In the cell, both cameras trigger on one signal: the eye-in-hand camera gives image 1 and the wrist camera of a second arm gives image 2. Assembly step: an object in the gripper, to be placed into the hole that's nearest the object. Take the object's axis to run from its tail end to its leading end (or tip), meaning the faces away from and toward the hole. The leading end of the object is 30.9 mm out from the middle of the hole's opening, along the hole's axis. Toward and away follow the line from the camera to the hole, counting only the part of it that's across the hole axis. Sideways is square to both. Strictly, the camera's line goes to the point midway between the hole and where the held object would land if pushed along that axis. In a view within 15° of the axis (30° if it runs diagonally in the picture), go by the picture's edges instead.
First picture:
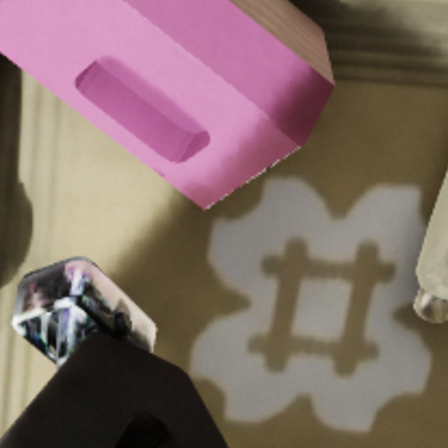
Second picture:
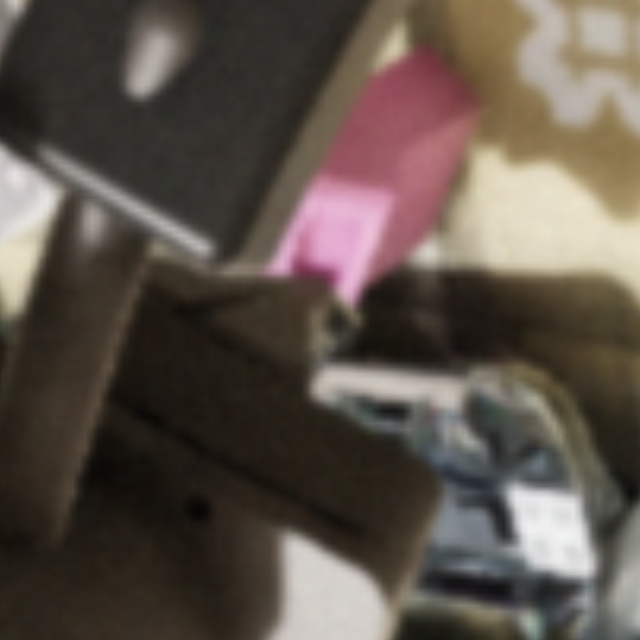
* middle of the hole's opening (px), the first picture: (142, 110)
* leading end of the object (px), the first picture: (88, 302)
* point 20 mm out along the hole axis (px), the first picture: (75, 214)
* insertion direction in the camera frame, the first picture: [0.47, -0.67, 0.58]
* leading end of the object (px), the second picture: (315, 330)
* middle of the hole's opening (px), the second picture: (324, 249)
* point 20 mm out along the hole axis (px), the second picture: (321, 319)
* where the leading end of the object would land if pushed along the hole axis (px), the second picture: (321, 220)
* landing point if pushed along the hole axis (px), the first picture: (191, 133)
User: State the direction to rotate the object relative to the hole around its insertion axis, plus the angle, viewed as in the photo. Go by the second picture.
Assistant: counterclockwise, 27°
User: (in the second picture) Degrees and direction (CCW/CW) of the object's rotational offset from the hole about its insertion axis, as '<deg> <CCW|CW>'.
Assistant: 27 CW
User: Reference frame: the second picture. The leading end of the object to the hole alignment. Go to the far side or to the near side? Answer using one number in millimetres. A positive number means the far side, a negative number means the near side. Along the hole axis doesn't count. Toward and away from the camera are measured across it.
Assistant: +8
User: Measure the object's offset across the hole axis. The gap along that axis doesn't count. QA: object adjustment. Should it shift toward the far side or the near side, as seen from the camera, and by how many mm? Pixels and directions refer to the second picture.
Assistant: Far side, 8 mm
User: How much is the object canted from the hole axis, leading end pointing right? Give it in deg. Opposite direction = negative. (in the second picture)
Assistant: +13
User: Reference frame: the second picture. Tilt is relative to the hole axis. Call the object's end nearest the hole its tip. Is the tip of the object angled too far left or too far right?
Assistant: Too far right
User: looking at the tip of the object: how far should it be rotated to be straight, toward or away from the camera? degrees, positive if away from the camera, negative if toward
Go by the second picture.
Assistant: -24°
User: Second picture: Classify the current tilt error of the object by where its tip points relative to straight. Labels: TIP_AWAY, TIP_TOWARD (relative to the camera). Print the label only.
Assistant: TIP_AWAY
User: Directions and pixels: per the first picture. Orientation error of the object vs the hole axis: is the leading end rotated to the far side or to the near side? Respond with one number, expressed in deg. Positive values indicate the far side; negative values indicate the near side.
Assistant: +15
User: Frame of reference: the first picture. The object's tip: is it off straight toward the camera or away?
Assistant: Away, by 15°.
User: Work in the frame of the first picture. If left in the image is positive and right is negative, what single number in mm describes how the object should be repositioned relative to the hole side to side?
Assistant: +8 mm
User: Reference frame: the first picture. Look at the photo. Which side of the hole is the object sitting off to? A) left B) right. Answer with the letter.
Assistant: B
